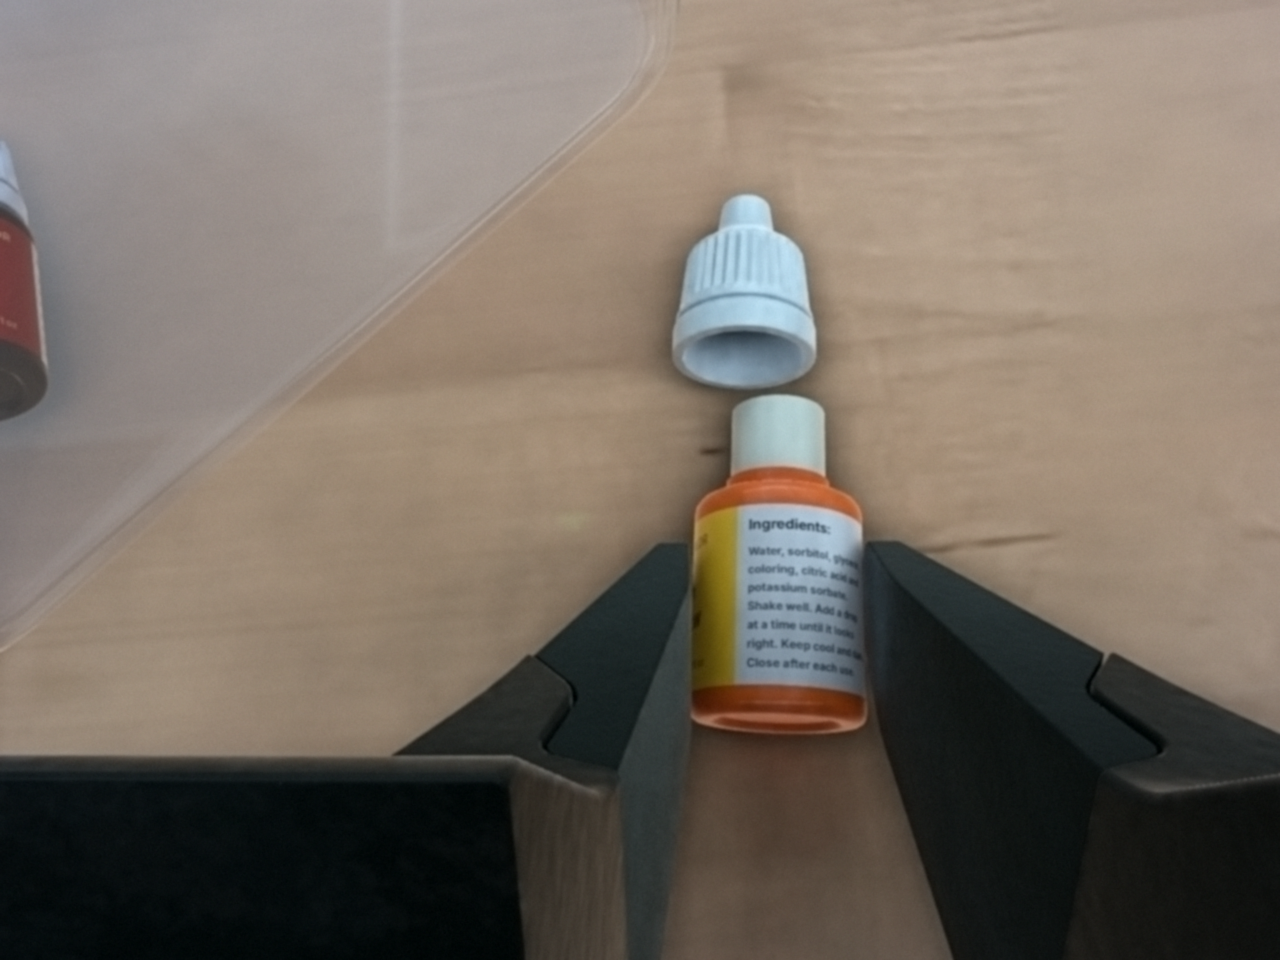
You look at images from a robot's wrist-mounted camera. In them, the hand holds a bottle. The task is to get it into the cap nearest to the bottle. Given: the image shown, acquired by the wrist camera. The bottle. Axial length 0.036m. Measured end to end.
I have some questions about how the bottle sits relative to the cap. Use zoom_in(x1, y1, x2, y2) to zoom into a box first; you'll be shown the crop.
zoom_in(510, 210, 1060, 760)
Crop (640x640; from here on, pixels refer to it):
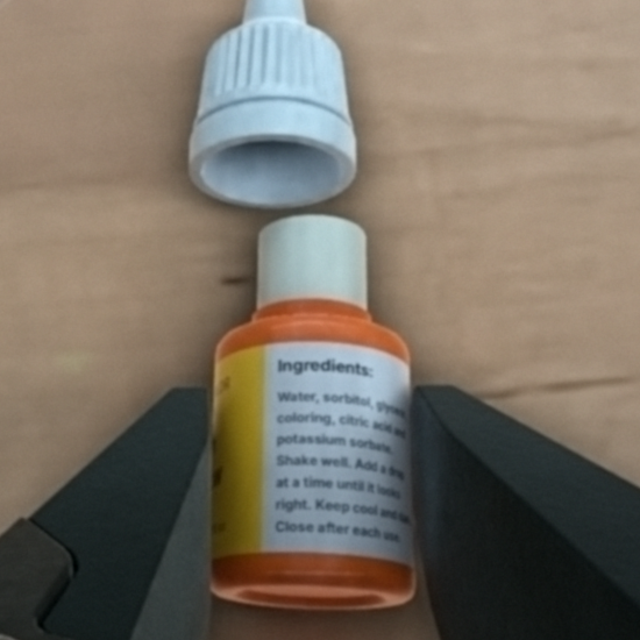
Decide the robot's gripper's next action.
Shift the bottle 4.2 mm left and 1.6 mm closer to the camera. Then guide it straight in.
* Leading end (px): (311, 238)
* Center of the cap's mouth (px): (271, 173)
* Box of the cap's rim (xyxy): [201, 140, 342, 203]
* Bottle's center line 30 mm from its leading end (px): (310, 532)
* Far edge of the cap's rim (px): (272, 203)
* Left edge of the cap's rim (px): (201, 174)
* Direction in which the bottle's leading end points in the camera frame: [0.05, -0.94, 0.35]
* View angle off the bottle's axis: 66°
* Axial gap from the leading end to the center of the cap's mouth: 6.5 mm
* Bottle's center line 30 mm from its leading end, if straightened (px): (310, 533)
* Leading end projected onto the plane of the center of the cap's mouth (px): (312, 180)
